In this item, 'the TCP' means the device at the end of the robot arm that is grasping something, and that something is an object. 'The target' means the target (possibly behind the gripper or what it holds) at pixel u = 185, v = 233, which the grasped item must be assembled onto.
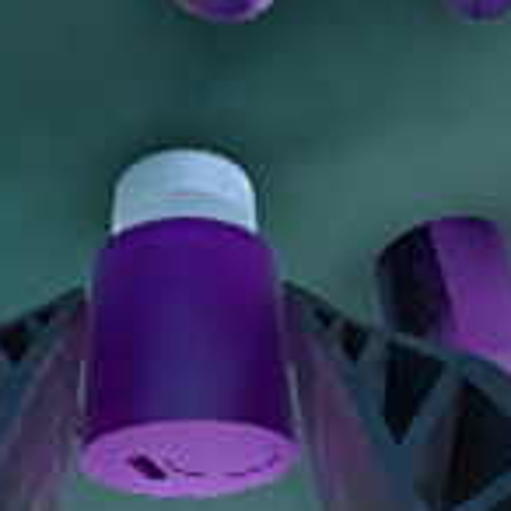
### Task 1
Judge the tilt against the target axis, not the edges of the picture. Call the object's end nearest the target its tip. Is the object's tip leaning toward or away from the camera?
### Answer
It's leaning toward the camera.
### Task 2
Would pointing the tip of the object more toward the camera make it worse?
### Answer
Yes
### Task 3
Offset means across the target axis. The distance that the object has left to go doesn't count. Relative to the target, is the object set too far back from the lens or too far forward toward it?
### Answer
Too far forward toward the lens, 5 mm.
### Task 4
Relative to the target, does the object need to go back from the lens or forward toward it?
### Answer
Back from the lens, 5 mm.
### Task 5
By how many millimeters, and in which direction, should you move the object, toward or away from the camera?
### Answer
5 mm away from the camera
